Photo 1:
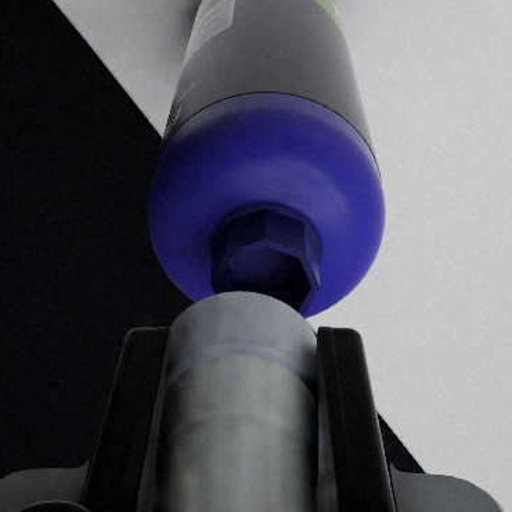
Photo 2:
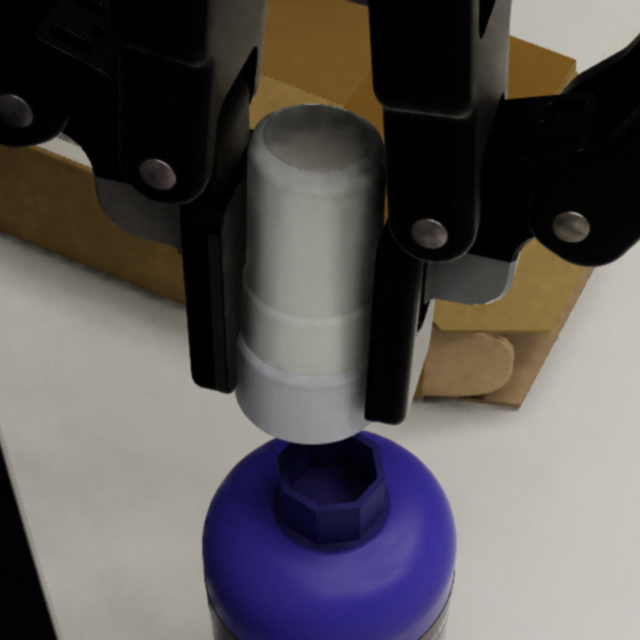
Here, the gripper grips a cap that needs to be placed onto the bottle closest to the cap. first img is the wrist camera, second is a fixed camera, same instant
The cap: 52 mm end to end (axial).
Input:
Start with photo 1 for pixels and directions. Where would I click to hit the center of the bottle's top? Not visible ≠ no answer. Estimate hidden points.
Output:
x=264, y=285
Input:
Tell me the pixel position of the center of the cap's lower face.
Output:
x=240, y=357
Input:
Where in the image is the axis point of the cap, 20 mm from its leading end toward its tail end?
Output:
x=237, y=444
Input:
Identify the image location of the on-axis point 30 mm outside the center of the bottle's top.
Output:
x=263, y=402
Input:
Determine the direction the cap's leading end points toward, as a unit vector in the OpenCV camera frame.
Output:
[0.03, -0.40, 0.92]
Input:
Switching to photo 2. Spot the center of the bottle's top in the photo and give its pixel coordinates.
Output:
x=331, y=467
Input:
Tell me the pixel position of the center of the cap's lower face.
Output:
x=311, y=389
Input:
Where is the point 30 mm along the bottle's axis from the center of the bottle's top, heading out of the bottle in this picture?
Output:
x=331, y=360
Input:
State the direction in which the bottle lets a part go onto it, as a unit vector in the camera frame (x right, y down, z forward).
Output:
[-0.12, 0.59, 0.80]
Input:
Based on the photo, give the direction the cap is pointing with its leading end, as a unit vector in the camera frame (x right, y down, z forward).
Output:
[-0.14, 0.65, 0.75]
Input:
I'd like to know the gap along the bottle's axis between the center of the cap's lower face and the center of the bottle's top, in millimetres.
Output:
20.6
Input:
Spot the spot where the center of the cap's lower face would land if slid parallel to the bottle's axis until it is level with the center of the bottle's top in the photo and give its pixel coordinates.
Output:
x=312, y=460
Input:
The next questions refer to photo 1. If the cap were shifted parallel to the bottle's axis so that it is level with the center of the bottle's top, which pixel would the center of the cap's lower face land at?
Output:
x=244, y=282
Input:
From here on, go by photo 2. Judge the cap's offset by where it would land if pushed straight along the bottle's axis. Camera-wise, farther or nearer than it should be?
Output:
Farther
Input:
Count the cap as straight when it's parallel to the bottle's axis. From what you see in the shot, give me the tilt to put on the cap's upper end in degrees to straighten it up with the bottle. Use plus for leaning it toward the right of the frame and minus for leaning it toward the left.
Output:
-2°
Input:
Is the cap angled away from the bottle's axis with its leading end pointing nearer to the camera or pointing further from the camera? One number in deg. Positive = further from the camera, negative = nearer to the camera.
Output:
-4
